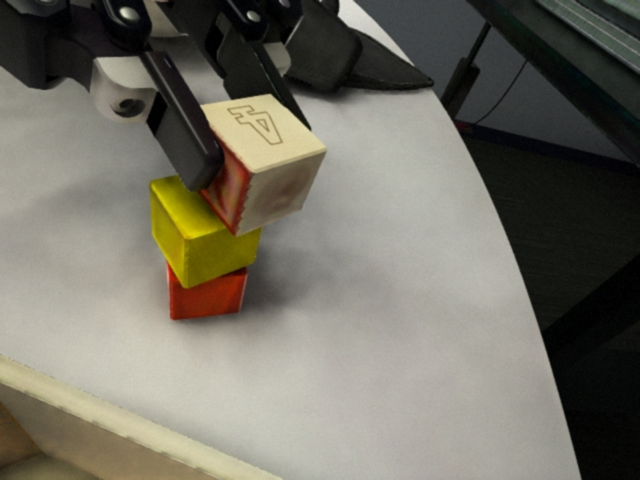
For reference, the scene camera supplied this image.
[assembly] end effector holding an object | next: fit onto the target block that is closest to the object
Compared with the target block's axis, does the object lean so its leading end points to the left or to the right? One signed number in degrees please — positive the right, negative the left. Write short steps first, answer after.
Leading end at (245, 194)
20 mm back along its center line: (257, 150)
If it were straight, that would be at (253, 146)
The difference has a component of 4.7 px to the right
At about 3.26 px/mm, that's 4.7 / 3.26 = 1.4 mm
Its rear end leans asin(1.4 / 20) = 4° that way, so its leading end points to the left
Answer: -4

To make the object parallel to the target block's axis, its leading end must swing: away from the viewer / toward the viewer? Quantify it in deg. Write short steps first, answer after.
Leading end at (245, 194)
20 mm back along its center line: (257, 150)
If it were straight, that would be at (253, 146)
The difference has a component of 2.5 px toward the viewer
At about 1.84 px/mm, that's 2.5 / 1.84 = 1.4 mm
Its rear end leans asin(1.4 / 20) = 4° that way, so its leading end points away from the viewer
Answer: 4° toward

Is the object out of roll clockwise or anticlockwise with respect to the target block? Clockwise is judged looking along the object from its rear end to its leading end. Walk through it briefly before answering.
Across its leading end, its midline runs from (221, 166) to (271, 224)
Matched to the target block, that would run from (225, 166) to (267, 225)
So it's rolled about 6° anticlockwise
Answer: Anticlockwise
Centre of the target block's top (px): (208, 196)
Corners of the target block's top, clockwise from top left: (147, 179), (226, 162), (268, 213), (185, 239)
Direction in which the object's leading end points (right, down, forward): [-0.33, 0.61, 0.72]
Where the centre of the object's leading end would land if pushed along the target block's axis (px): (244, 202)
